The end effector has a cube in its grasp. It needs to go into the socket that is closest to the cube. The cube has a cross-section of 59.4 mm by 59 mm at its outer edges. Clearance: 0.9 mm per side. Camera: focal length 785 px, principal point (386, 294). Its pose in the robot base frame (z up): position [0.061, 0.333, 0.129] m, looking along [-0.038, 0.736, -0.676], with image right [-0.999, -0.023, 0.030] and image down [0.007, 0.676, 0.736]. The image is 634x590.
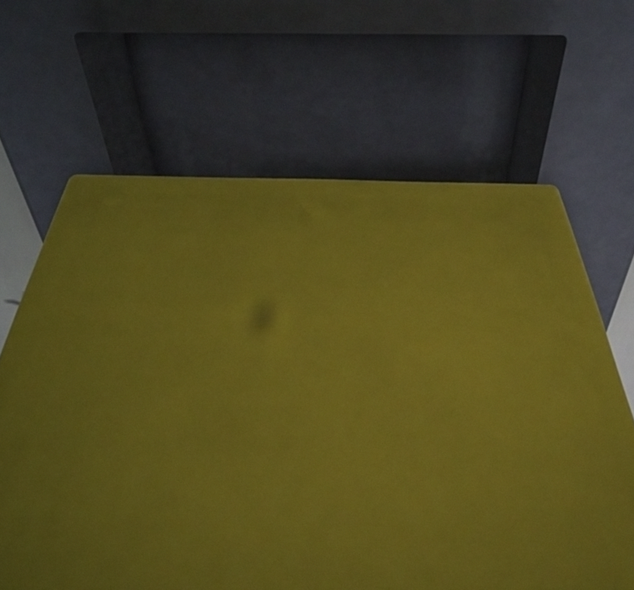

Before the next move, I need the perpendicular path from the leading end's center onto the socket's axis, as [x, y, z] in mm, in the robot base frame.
[-1.7, -9.8, 0.0]
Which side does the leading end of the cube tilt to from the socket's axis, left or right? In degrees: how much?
left, 0.8°
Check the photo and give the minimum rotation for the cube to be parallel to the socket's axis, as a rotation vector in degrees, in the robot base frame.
[-2, 1, 0]
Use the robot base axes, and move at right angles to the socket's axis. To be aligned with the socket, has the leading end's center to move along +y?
no
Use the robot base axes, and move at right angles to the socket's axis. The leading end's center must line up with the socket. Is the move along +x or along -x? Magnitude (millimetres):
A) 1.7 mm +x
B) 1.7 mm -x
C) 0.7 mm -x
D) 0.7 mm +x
B
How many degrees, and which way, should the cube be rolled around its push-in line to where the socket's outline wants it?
2.4° counterclockwise.
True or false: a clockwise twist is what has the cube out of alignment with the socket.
True
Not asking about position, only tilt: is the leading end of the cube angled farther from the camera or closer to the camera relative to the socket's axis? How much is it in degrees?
farther, 2.3°
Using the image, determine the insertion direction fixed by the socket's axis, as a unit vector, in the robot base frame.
[0.00, 0.00, -1.00]
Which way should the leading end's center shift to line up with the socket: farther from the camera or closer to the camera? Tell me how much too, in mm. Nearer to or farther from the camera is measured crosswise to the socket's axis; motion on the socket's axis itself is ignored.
closer, 9.8 mm
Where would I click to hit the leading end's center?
(319, 339)
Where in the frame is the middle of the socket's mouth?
(330, 219)
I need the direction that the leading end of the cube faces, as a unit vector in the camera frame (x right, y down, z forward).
[-0.05, -0.71, 0.70]
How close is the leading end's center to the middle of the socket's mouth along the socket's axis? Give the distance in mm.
15.4 mm
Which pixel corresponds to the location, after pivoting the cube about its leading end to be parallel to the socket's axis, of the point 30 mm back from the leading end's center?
(312, 530)
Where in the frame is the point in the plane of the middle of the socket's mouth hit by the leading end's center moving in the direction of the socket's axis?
(321, 265)
